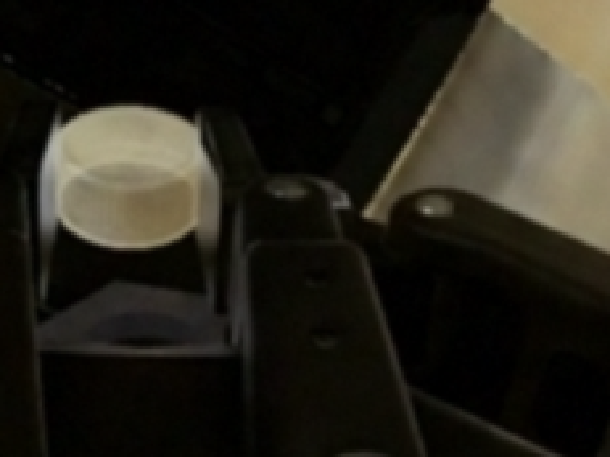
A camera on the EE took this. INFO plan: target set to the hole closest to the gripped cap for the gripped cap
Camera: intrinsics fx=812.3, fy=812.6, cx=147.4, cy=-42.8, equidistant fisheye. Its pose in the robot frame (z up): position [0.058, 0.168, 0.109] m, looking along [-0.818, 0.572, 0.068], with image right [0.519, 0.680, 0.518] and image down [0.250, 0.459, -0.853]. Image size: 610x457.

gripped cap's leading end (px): [129, 201]
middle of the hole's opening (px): [139, 360]
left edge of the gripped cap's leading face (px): [54, 201]
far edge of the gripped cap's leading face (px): [125, 160]
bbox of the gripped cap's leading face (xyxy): [54, 160, 203, 249]
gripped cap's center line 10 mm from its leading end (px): [130, 155]
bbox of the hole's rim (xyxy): [66, 311, 212, 414]
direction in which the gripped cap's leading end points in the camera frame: [-0.04, 0.94, 0.34]
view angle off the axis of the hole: 43°
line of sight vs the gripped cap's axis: 53°
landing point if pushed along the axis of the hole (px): [140, 336]
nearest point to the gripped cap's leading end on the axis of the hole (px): [127, 224]
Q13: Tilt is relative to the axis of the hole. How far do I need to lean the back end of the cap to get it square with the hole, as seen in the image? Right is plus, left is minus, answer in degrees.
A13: -5°
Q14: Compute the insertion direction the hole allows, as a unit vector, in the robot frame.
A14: [0.00, 0.65, -0.76]
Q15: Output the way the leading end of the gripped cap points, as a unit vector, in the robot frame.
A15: [-0.06, 0.60, -0.80]
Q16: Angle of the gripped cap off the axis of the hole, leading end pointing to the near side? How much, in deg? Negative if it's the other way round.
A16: -2
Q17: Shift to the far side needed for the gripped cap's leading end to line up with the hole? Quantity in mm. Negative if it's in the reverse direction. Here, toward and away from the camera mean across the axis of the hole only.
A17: -6.8
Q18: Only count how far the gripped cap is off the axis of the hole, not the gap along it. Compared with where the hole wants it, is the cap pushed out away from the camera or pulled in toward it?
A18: Pushed out
